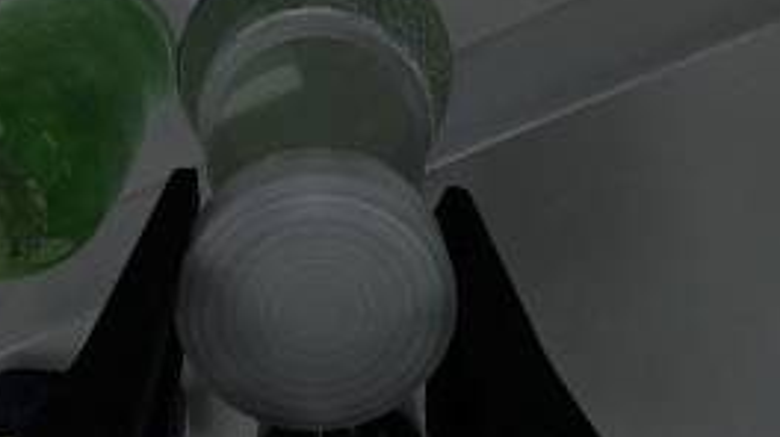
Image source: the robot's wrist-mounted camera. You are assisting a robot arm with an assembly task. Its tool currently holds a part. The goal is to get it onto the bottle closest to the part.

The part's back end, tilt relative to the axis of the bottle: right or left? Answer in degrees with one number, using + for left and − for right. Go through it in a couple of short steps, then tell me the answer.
Leading end at (317, 271)
10 mm back along its center line: (318, 303)
If it were straight, that would be at (317, 313)
The difference has a component of 0.8 px right
At about 7.05 px/mm, that's 0.8 / 7.05 = 0.1 mm
Its back end leans asin(0.1 / 10) = 1° that way, so its leading end points left
So: -1
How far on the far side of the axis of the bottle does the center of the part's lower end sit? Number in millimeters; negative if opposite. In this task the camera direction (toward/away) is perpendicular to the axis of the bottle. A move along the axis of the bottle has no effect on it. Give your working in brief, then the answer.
Leading end at (317, 271), bottle at (317, 165)
Gap along the axis ≈ 8.1 mm
Pushed straight on, it lands at (317, 242)
Its miss has a component of 77.1 px away from the camera
Scale that way ≈ 5.39 px/mm
Offset = 77.1 / 5.39 = 14.3 mm
So: 14.3
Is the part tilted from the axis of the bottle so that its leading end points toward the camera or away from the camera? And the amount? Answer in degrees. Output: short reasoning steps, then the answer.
If it were straight, the part would be seen about 36° from end-on
It's seen about 27° from end-on
Its back end leans 36 - 27 = 9° toward the camera, so its leading end points away from the camera
So: Away, 9 degrees
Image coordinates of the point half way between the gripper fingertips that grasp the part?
(321, 193)
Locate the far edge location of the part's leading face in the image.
(317, 384)
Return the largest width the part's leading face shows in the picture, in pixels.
261 px
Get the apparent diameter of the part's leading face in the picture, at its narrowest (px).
235 px
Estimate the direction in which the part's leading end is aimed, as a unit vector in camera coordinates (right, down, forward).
[-0.09, -0.29, 0.95]
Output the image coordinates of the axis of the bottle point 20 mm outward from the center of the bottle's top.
(317, 235)
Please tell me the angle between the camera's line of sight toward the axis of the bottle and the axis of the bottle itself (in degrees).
28 degrees
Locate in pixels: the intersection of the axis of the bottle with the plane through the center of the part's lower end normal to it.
(317, 190)
